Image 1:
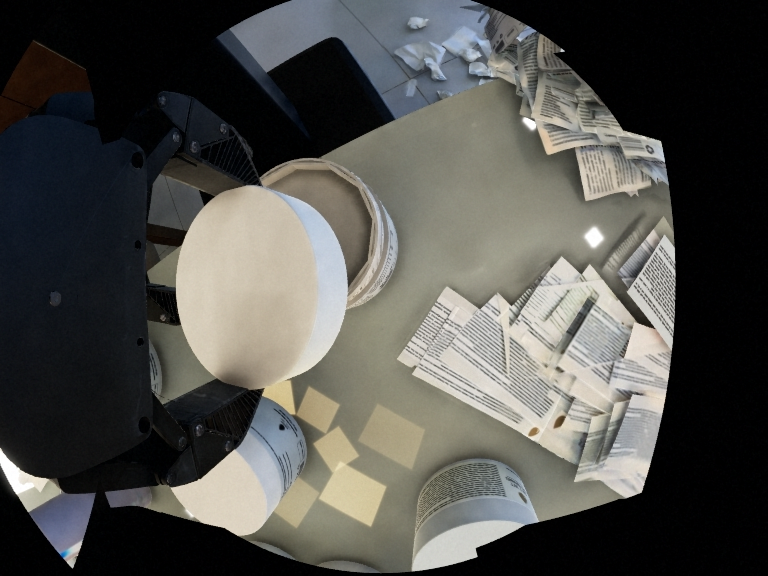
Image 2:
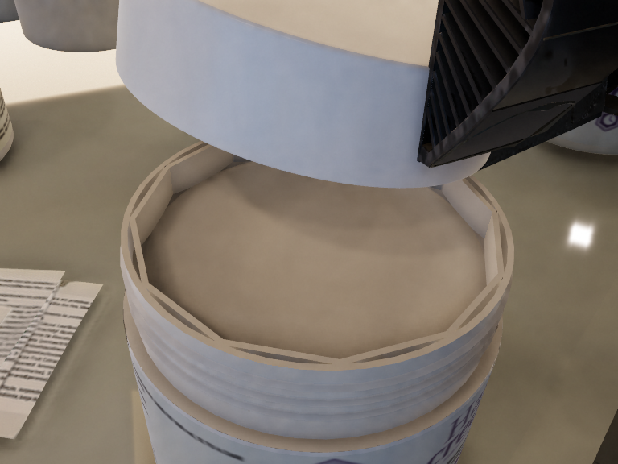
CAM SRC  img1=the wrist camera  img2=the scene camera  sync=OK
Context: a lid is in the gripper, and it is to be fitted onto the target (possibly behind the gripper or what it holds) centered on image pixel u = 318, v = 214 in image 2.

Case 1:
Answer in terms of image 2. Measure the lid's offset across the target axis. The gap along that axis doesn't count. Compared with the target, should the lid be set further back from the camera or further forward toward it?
Further forward

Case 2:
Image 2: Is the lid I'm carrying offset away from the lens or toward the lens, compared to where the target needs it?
It's offset away from the lens.

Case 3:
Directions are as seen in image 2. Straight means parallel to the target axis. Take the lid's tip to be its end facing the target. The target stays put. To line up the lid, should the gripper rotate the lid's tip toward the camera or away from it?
Rotate the tip 6° away from the camera.

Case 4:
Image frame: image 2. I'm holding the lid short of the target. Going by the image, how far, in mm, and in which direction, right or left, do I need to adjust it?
3.8 mm, right

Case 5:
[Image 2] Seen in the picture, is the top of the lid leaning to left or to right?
right
